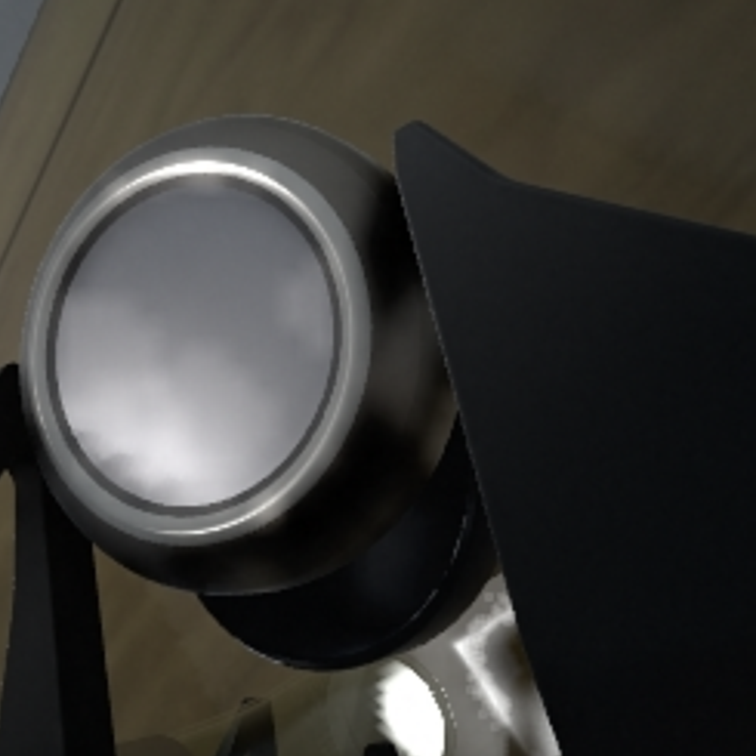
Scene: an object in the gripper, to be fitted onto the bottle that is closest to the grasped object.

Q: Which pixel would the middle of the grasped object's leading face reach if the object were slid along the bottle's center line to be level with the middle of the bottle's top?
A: (288, 363)

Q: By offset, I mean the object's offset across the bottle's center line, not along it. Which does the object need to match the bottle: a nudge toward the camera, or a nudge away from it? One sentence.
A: It needs a nudge toward the camera.

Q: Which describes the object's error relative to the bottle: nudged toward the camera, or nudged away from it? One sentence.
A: It's nudged away from the camera.

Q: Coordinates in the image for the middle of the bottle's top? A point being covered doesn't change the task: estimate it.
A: (287, 460)

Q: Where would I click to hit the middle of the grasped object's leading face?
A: (224, 353)

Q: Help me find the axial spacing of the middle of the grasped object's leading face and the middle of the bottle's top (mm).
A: 14.3 mm

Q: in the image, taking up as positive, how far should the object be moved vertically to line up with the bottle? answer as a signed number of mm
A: -14.5 mm

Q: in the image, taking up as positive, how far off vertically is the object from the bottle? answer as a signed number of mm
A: +14.5 mm

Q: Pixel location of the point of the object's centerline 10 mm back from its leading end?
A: (187, 344)

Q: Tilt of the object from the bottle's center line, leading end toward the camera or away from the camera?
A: away

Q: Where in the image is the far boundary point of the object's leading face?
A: (51, 343)

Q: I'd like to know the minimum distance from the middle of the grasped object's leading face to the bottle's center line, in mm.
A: 14.5 mm
